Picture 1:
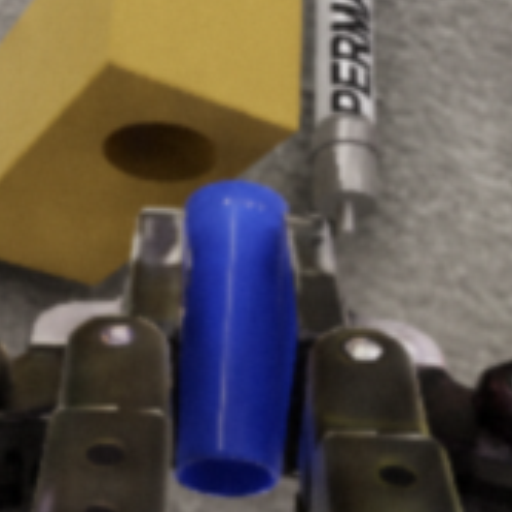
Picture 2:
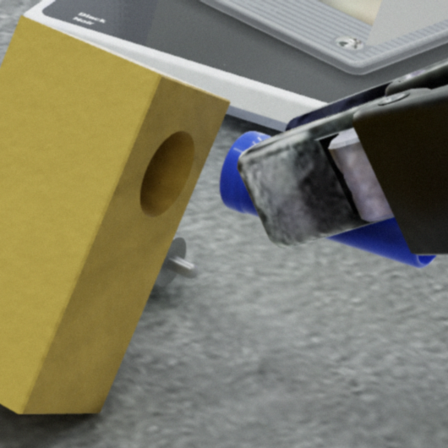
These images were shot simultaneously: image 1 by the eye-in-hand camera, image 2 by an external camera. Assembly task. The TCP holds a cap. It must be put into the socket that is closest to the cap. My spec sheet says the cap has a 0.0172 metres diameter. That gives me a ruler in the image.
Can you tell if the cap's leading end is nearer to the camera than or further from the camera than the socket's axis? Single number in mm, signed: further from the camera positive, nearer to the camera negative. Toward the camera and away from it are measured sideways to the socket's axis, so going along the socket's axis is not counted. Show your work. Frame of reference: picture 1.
Picture 1: leading end at (236, 208), socket at (160, 153)
Picture 2: leading end at (239, 169), socket at (167, 174)
Let g be the gap along the axis, d the offset away from picture 1's camera, and s the offset to the right in picture 1
s ≈ 13.0 mm
In picture 1 it looks 7.9 mm out along the axis: 0.86 g + 0.5 d - 0.02 s = 7.9
In picture 2 it looks -7.3 mm across the axis (down is positive): 0.84 d - 0.54 s = -7.3
Solving: g = 9.7 mm, d = -0.3 mm
Answer: -0.3
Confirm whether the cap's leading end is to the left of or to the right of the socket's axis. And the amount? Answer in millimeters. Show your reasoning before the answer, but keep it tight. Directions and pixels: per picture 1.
Leading end at (236, 208), socket at (160, 153)
Gap along the axis ≈ 9.6 mm
Pushed straight in, it lands at (238, 157)
Its miss has a component of 78.3 px to the right
Scale that way ≈ 6.04 px/mm
Offset = 78.3 / 6.04 = 13.0 mm
Answer: right, 13.0 mm
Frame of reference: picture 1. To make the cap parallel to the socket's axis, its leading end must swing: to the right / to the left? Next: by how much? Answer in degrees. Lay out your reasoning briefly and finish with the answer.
Leading end at (236, 208)
30 mm back along its center line: (230, 378)
If it were straight, that would be at (228, 387)
The difference has a component of 0.6 px to the right
At about 6.74 px/mm, that's 0.6 / 6.74 = 0.1 mm
Its back end leans asin(0.1 / 30) = 0° that way
Answer: 0 deg
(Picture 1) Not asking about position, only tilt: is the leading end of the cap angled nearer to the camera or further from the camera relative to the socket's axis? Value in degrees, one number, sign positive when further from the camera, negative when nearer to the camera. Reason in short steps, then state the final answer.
If it were straight, the cap would be seen about 62° from end-on
It's seen about 56° from end-on
Its back end leans 62 - 56 = 6° nearer to the camera, so its leading end points further from the camera
Answer: 6
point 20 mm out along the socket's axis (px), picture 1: (151, 263)
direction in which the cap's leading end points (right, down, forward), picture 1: [0.06, -0.81, 0.58]
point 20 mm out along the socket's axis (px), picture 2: (247, 210)
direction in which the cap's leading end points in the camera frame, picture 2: [-0.80, -0.30, 0.52]
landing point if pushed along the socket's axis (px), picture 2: (202, 152)
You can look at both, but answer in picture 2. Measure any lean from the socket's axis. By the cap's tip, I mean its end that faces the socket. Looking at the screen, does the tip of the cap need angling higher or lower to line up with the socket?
Higher
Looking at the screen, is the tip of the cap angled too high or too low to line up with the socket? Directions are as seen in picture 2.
Too low
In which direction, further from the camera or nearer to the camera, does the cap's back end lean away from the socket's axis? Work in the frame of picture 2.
nearer
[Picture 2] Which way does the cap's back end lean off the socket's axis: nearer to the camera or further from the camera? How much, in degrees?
nearer, 3 deg
